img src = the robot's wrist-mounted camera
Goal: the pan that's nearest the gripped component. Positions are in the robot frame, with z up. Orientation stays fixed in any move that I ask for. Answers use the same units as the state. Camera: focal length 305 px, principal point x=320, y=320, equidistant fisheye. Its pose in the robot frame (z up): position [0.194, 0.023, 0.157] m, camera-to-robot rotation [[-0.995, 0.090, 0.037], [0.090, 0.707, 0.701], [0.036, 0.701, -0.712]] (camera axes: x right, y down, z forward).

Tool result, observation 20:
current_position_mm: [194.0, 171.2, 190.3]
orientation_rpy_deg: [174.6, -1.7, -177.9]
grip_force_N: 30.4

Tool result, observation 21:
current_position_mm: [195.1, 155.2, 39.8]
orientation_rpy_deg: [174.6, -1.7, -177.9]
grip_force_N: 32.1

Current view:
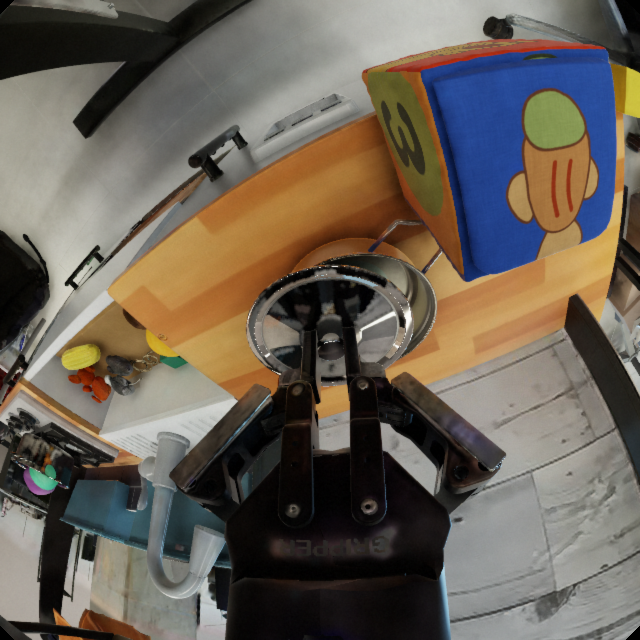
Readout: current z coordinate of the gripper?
39.8 mm

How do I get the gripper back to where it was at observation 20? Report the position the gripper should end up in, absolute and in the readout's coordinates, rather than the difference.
[194.0, 171.2, 190.3]

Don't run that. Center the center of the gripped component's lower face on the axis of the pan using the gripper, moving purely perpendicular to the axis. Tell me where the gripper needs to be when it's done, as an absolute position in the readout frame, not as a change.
[178.2, 154.6, 39.8]

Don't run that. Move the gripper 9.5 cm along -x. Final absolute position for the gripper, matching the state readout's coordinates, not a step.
[100.1, 155.2, 39.8]
